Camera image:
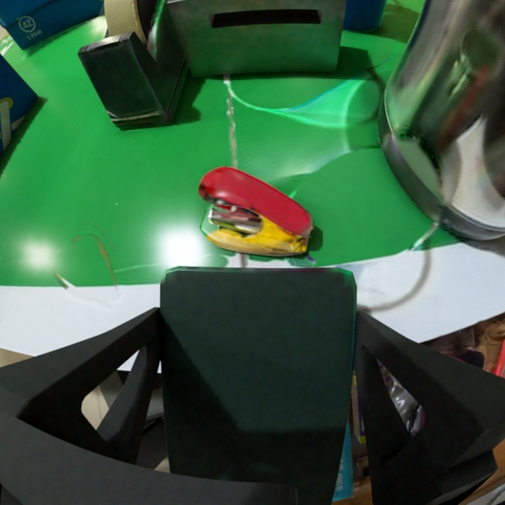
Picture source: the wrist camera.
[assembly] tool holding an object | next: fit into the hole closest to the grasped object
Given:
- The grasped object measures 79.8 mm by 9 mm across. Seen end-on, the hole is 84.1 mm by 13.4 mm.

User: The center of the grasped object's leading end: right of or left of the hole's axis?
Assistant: left
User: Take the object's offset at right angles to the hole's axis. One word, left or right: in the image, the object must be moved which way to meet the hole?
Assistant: right
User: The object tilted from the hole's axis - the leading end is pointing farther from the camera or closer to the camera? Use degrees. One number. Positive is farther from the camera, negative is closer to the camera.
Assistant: -9
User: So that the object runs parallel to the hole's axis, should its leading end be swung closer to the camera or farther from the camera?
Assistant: farther
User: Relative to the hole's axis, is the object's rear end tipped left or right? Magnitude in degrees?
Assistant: right, 1°
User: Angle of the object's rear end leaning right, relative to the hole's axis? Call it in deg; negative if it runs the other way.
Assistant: 1
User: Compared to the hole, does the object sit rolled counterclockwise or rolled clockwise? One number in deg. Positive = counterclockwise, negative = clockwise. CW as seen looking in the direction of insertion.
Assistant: -3
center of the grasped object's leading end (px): [258, 267]
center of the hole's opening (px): [265, 17]
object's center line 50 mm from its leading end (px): [256, 385]
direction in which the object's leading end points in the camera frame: [0.01, -0.98, 0.18]
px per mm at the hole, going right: 1.4
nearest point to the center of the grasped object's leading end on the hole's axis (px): [265, 267]
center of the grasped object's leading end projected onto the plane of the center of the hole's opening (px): [261, 17]
